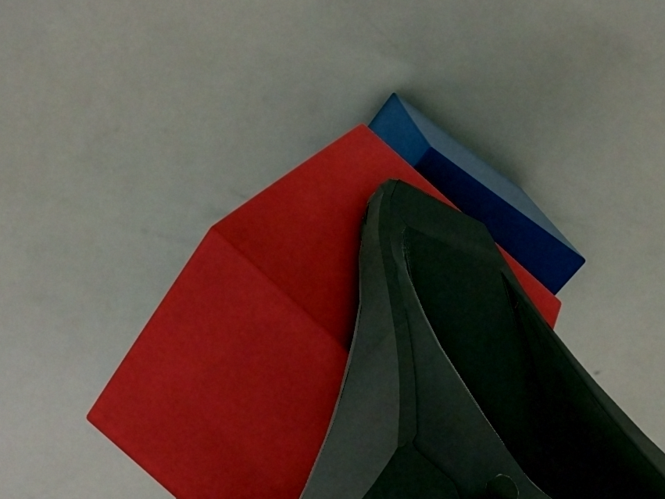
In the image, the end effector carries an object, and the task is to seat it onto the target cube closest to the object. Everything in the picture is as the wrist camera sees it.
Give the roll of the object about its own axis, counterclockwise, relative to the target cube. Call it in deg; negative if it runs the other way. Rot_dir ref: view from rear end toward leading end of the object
1

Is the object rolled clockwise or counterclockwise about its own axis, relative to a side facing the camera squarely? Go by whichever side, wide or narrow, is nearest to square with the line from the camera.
clockwise

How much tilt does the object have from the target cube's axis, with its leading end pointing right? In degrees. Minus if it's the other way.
28

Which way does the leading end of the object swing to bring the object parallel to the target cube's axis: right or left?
left

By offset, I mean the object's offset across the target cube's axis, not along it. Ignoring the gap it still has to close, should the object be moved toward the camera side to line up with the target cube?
No

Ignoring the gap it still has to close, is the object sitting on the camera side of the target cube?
Yes
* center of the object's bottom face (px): (387, 291)
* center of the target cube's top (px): (445, 288)
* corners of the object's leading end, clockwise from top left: (362, 120), (564, 302), (407, 430), (240, 281)
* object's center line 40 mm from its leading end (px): (296, 408)
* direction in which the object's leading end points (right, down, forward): [0.36, -0.43, 0.83]
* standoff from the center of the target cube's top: 18.5 mm
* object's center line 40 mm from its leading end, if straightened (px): (426, 417)
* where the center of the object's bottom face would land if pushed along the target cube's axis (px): (375, 251)
